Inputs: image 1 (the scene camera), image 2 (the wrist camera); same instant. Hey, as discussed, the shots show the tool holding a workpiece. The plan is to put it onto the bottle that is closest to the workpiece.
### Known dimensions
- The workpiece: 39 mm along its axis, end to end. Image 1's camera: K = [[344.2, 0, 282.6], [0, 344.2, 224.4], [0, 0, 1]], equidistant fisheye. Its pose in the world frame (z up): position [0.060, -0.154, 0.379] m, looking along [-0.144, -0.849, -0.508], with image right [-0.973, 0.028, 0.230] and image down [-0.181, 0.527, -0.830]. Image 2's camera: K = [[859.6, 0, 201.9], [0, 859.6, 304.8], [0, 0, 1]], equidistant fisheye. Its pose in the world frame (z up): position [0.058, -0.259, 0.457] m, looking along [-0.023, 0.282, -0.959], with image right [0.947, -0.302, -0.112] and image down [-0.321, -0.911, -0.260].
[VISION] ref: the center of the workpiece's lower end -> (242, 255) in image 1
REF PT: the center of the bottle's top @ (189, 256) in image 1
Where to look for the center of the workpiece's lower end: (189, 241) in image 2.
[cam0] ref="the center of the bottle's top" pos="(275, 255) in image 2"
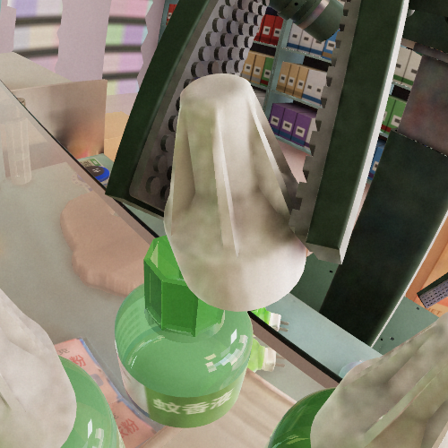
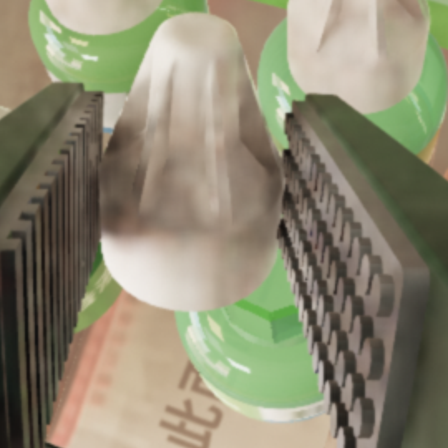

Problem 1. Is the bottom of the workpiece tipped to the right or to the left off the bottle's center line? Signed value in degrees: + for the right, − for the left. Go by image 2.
-12
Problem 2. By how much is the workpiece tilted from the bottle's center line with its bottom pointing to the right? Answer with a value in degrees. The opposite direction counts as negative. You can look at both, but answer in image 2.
-12
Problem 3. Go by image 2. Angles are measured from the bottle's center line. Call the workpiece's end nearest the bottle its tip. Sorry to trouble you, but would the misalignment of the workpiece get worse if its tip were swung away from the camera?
No
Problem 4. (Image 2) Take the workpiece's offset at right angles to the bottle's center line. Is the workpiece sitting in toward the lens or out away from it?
out
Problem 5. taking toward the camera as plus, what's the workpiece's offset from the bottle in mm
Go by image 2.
-3.2 mm
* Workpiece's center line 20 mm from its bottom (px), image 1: (230, 187)
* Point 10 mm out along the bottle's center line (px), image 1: (192, 221)
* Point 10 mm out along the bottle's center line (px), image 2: (272, 233)
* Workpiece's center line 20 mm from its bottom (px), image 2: (192, 145)
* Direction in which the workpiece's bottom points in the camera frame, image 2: [-0.03, 0.60, 0.80]
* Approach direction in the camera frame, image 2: [0.11, 0.26, 0.96]
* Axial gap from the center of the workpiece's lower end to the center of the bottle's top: 6.6 mm
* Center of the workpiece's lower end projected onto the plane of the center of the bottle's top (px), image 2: (194, 255)
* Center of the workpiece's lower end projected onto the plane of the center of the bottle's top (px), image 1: (237, 277)
